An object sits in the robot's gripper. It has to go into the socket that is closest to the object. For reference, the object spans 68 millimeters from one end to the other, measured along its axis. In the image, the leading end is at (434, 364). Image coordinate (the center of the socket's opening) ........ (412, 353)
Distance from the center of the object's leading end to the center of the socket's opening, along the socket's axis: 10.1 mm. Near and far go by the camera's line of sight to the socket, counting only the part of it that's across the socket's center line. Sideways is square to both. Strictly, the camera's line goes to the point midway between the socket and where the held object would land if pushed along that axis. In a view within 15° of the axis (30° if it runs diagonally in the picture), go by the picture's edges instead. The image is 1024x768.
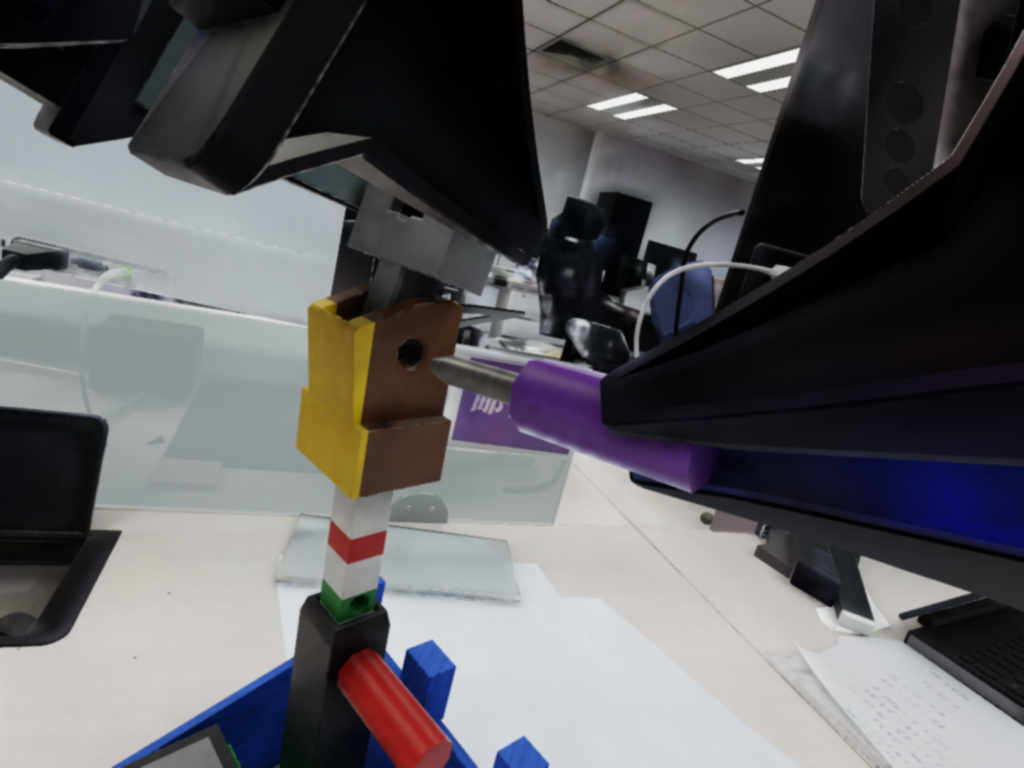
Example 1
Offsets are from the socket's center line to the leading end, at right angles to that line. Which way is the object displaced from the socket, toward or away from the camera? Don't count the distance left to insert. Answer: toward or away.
toward
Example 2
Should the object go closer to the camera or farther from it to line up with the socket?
Farther
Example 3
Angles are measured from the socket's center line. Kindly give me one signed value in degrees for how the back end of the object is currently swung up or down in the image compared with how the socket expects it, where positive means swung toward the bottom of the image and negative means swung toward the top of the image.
-8°
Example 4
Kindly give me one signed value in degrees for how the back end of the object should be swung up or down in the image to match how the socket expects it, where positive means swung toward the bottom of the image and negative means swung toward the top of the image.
+8°
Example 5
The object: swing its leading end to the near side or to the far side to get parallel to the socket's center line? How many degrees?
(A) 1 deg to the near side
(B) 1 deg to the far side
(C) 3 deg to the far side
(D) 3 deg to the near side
C
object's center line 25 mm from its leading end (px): (514, 389)
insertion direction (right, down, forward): [-0.68, -0.34, 0.65]
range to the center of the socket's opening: 14.8 cm
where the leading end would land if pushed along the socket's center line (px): (410, 352)
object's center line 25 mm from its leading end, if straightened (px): (504, 402)
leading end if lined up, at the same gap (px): (435, 366)
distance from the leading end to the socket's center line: 0.7 mm
